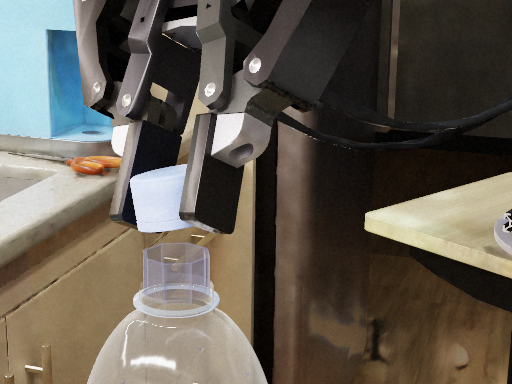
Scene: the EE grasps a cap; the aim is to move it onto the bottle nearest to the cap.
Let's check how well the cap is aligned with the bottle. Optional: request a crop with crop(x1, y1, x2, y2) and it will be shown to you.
crop(80, 150, 240, 310)
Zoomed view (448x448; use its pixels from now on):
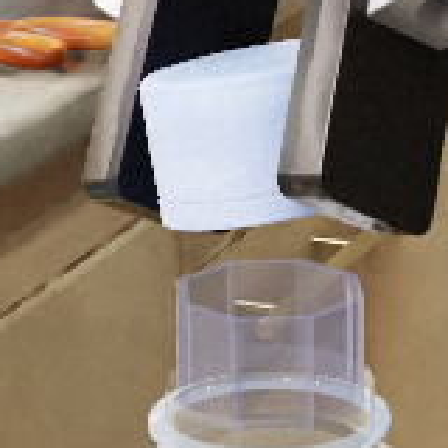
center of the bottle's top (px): x=269, y=289
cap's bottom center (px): x=280, y=201
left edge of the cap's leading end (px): x=163, y=223
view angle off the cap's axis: 81°
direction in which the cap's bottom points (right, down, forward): [0.17, 0.97, 0.15]
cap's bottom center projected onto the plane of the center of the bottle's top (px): x=281, y=274

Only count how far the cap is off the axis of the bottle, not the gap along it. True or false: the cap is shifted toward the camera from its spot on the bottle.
False

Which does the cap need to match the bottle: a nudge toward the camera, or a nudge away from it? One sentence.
It needs a nudge toward the camera.

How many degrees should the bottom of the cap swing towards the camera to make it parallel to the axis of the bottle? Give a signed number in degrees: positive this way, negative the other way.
-8

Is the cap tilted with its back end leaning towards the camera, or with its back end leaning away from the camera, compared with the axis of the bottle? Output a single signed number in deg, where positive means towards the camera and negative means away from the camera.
-8

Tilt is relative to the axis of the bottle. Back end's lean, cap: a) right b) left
b

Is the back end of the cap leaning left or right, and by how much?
Left, 10°
